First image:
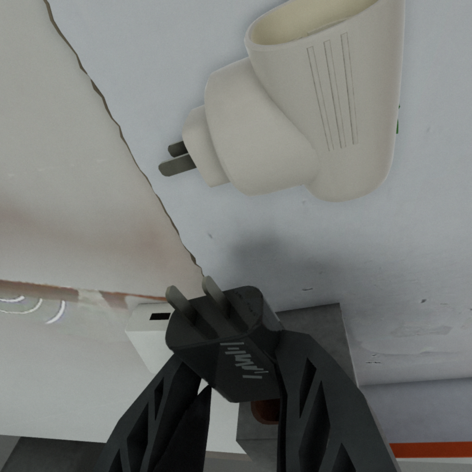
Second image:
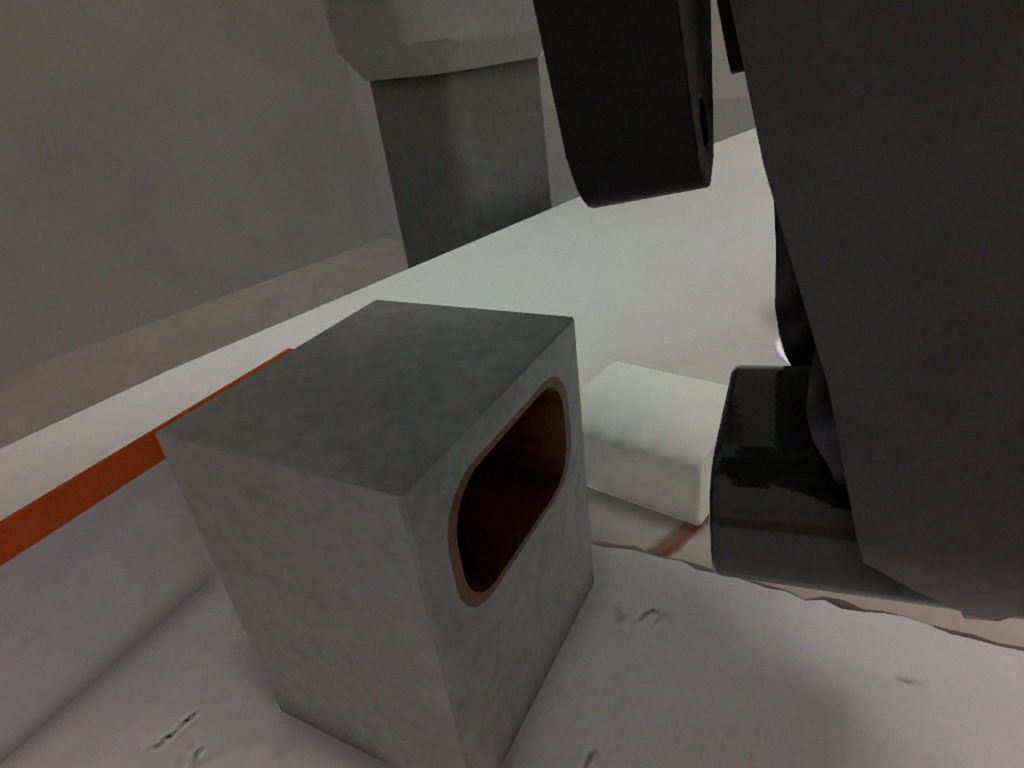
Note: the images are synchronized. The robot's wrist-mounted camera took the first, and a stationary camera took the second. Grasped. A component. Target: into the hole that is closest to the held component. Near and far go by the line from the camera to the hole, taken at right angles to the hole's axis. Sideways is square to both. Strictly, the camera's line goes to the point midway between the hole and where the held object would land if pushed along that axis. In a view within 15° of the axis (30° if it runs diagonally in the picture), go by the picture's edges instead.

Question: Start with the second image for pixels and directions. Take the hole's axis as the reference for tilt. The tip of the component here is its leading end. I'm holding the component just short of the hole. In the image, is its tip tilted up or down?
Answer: Down

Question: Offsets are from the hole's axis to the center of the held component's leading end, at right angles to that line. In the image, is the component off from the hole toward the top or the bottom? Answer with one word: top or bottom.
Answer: top

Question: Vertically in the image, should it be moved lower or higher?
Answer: Lower

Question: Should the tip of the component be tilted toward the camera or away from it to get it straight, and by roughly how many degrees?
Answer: Away from the camera, 2°

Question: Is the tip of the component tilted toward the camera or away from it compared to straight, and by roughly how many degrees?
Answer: Toward the camera, 2°
